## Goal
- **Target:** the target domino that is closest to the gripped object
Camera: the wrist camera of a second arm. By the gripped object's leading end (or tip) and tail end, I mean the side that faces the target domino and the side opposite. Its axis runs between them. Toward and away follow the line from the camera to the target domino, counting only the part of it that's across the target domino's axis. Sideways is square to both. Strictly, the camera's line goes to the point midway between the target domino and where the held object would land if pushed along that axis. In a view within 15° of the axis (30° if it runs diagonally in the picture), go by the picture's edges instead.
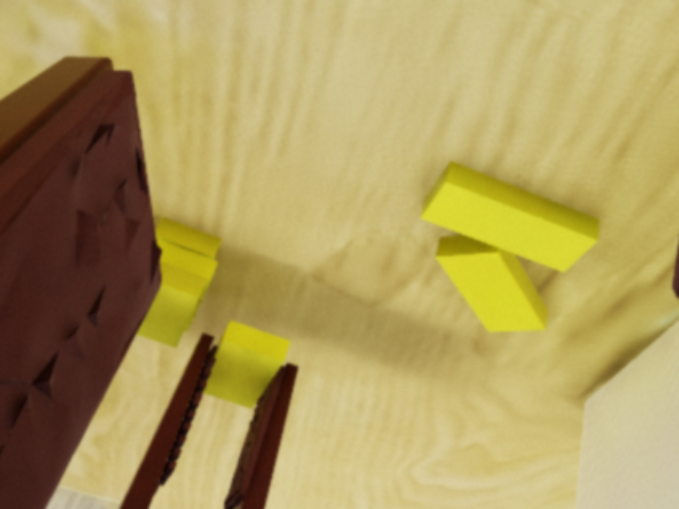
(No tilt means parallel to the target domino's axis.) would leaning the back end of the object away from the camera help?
yes
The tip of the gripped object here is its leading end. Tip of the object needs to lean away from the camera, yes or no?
No
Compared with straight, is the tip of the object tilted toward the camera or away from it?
The tip is tilted 2° away from the camera.
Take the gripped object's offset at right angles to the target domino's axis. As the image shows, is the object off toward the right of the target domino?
Yes
